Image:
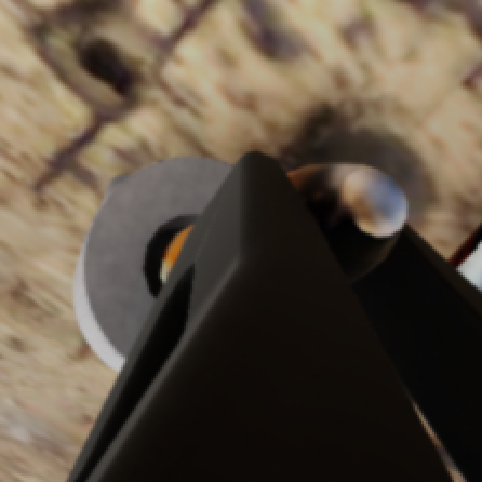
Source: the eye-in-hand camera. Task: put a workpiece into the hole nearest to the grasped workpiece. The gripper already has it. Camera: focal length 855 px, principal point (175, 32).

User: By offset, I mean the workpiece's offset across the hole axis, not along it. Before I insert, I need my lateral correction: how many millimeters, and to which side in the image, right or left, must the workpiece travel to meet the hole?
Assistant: 0.6 mm, left
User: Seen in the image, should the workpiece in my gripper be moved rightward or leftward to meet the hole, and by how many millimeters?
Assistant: Leftward, 0.6 mm
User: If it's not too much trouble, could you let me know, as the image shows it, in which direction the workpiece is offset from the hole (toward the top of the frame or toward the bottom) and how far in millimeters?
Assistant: Toward the bottom of the frame, 1.6 mm
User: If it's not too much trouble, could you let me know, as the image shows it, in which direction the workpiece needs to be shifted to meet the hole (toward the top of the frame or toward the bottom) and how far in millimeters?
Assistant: Toward the top of the frame, 1.6 mm
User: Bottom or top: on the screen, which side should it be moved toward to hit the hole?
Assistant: top
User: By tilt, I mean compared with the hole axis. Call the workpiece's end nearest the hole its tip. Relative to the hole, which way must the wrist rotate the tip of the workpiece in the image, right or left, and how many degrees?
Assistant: Right, 9 degrees
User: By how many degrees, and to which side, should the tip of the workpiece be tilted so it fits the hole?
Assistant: 9° to the right
